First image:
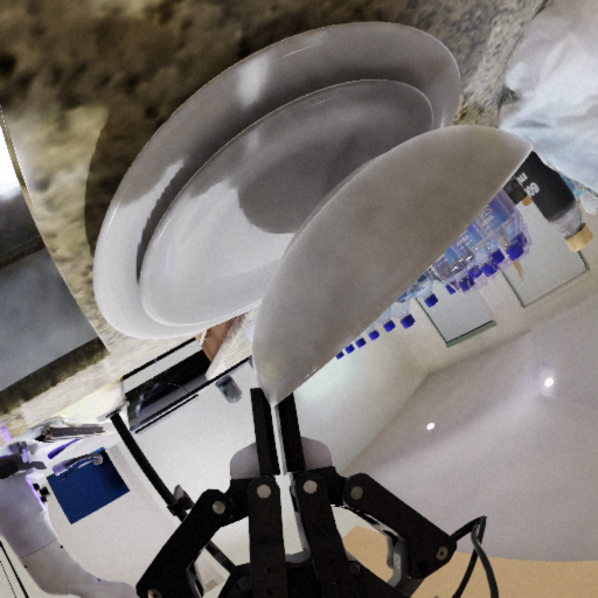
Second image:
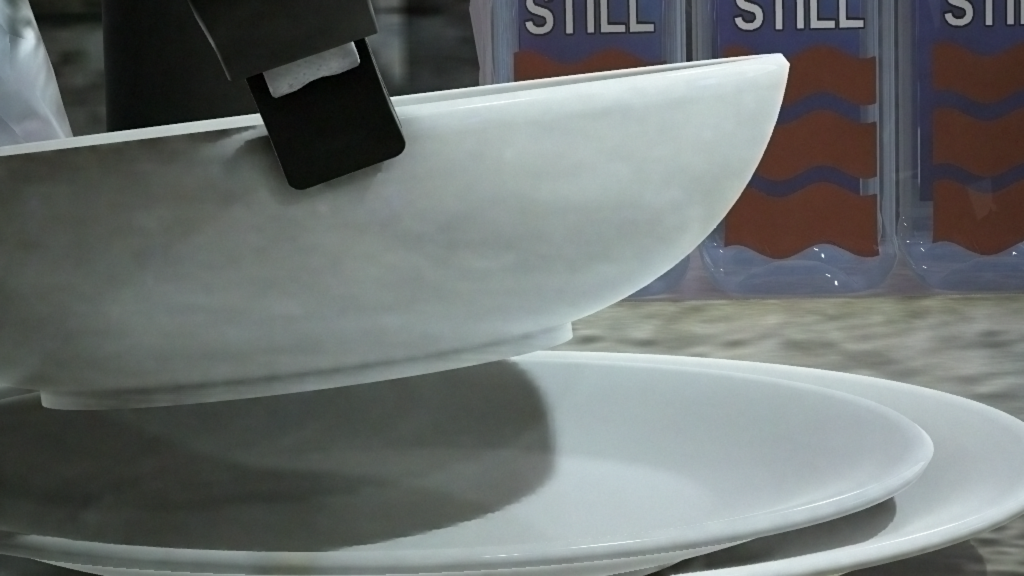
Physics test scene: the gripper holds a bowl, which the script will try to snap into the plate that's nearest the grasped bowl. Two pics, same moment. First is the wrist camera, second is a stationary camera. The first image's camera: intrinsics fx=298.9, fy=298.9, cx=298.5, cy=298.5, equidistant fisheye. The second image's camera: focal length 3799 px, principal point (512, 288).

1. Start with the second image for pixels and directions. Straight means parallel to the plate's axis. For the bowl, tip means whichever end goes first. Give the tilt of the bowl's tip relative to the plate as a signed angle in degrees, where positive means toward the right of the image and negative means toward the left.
+6°

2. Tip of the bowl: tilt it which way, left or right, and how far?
6° to the left

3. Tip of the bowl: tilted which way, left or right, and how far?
6° to the right

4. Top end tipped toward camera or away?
away

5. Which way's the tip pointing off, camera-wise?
Toward the camera.

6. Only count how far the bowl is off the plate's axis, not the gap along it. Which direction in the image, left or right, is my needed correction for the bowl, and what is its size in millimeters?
Right, 16.5 mm

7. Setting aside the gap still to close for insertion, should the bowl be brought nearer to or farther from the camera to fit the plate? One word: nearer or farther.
nearer

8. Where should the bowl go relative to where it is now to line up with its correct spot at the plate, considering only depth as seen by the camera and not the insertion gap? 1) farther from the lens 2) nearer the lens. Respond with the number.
2

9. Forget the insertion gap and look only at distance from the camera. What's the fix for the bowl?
Move it toward the camera.
